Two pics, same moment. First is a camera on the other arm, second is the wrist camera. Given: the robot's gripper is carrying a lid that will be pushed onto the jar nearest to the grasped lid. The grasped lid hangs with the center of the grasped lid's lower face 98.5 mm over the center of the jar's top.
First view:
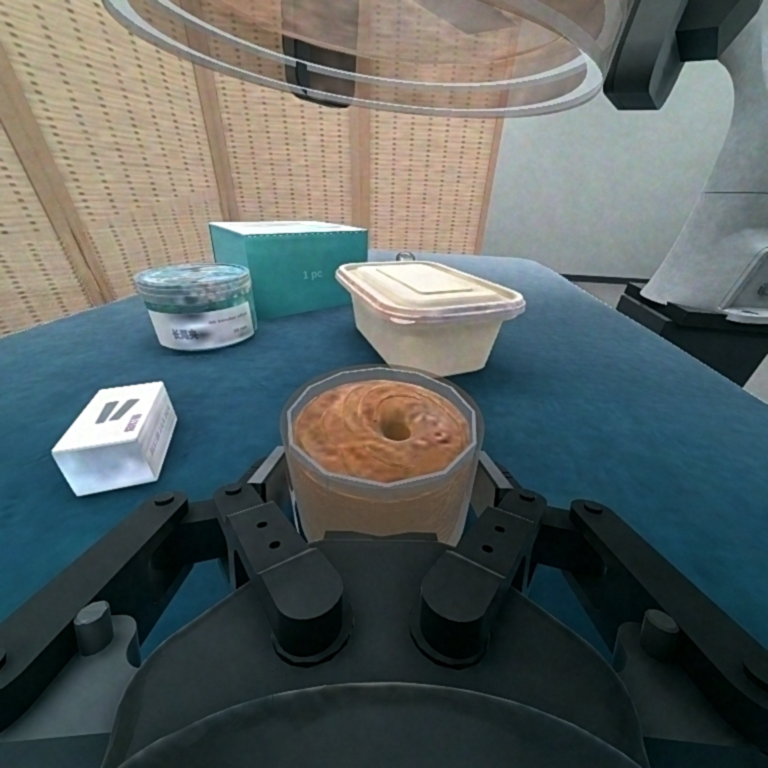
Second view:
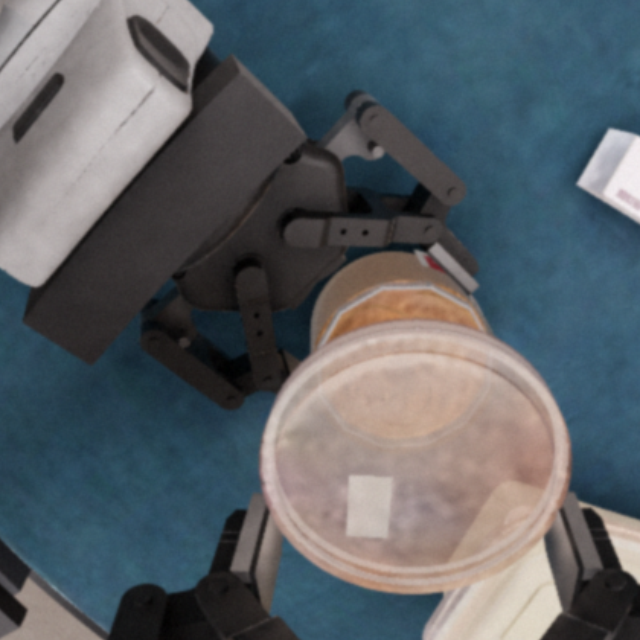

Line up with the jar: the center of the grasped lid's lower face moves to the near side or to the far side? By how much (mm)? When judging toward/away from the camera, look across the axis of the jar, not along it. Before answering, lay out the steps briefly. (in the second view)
The second view: leading end at (415, 459), jar at (405, 370)
The first view: leading end at (370, 78), jar at (382, 411)
Let g be the gap along the axis, d the offset away from the second view's camera, and s the offset to the right in the second view
s ≈ -4.8 mm
In the second view it looks 25.3 mm out along the axis: 0.43 g + 0.9 d + 0.02 s = 25.3
In the first view it looks 68.5 mm out along the axis: 0.81 g + 0.52 d + 0.28 s = 68.5
Solving: g = 98.2 mm, d = -18.7 mm
=> Far side, 18.7 mm

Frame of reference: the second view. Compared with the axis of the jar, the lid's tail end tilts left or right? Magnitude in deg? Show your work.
Leading end at (415, 459)
10 mm back along its center line: (416, 479)
If it were straight, that would be at (419, 478)
The difference has a component of 3.8 px left
At about 3.65 px/mm, that's 3.8 / 3.65 = 1.0 mm
Its tail end leans asin(1.0 / 10) = 6° that way, so its leading end points right
=> Left, 6 degrees
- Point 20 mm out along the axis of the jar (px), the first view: (383, 370)
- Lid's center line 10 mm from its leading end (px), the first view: (375, 5)
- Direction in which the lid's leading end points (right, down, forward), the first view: [-0.11, 0.81, 0.57]
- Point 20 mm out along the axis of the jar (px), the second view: (411, 391)
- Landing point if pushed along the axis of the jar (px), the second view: (385, 335)
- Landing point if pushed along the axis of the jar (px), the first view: (368, 440)
